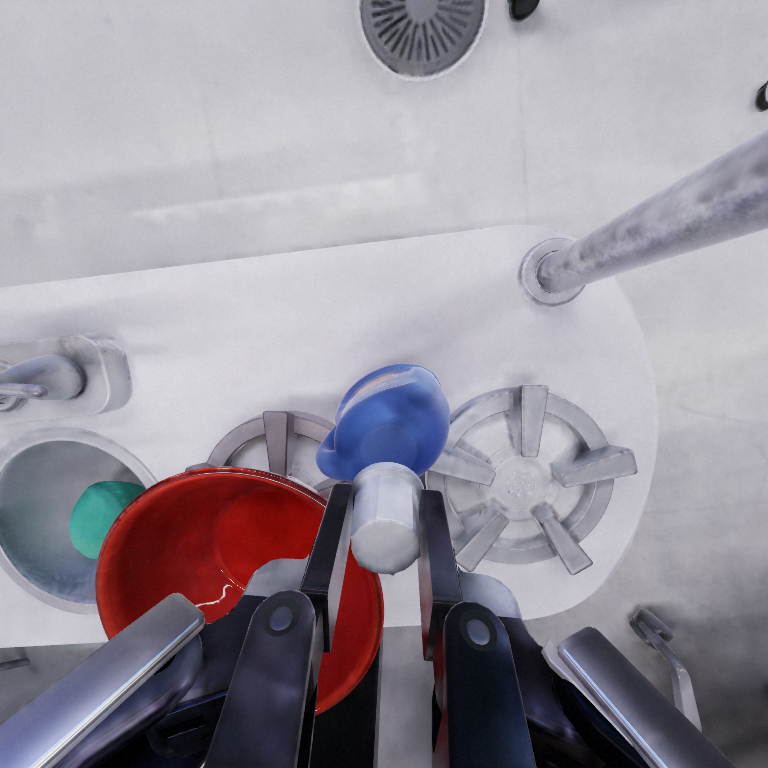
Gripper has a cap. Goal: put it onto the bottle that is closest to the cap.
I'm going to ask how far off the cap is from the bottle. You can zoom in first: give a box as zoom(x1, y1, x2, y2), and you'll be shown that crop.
zoom(300, 400, 500, 600)
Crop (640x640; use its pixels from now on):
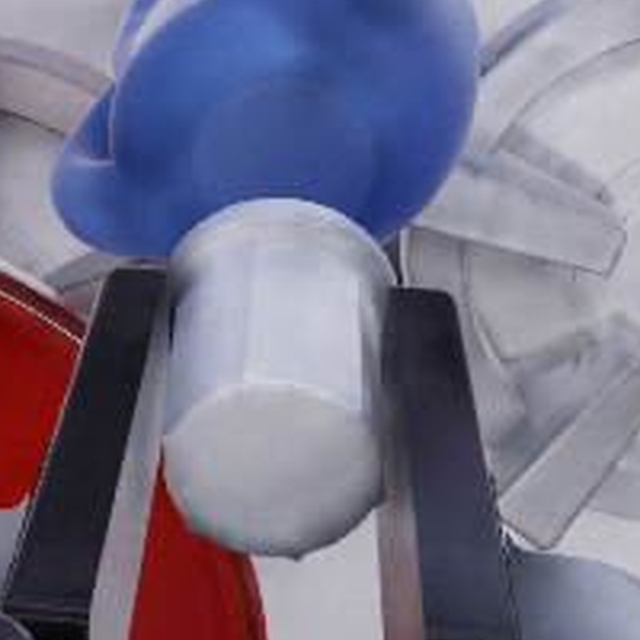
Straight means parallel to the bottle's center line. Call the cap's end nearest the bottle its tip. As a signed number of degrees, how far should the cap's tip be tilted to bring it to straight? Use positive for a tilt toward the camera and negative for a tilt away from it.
-8.0°
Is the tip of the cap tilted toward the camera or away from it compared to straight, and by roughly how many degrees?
Toward the camera, 8.0°
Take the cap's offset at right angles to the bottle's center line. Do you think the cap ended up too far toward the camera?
No
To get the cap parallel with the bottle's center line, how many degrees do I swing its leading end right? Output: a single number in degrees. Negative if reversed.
1.1
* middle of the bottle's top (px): (280, 165)
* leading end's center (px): (279, 301)
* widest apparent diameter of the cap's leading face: 239 px
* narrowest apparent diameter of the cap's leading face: 204 px
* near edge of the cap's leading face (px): (287, 195)
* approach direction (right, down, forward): [0.04, -0.15, 0.99]
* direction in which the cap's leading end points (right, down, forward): [0.03, -0.28, 0.96]
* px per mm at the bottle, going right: 8.0
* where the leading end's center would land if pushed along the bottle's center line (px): (283, 231)
